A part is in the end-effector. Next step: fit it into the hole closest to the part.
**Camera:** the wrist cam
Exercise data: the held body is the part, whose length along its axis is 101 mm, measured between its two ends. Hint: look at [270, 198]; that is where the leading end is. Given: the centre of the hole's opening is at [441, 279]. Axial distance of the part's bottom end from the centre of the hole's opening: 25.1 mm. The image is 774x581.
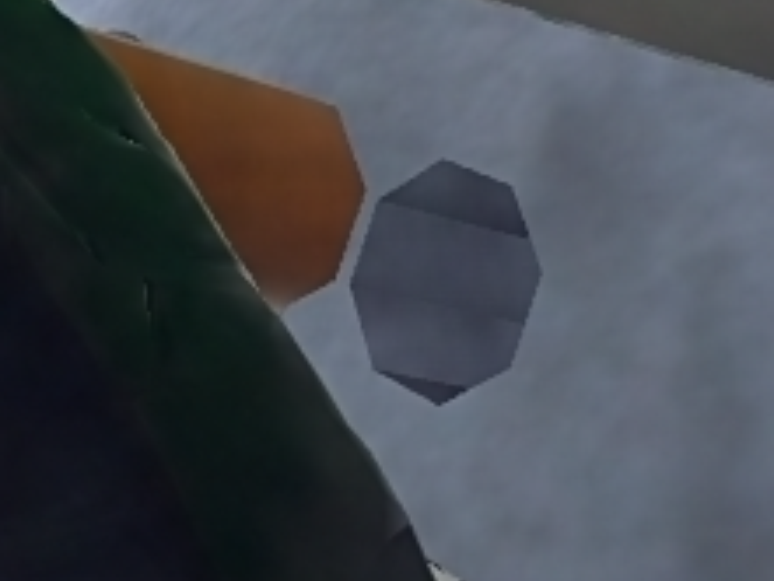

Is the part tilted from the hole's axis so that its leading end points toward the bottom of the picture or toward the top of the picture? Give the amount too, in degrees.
0.6° up
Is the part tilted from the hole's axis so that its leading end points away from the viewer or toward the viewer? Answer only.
away
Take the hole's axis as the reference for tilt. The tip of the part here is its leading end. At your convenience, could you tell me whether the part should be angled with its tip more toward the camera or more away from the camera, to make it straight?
Toward
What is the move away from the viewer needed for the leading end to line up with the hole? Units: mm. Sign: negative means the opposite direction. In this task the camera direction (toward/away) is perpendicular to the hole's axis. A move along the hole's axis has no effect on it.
6.1
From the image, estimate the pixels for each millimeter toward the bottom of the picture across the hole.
12.9
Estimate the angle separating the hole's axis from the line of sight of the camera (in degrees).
41.6
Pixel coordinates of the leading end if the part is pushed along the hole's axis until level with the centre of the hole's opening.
[509, 258]
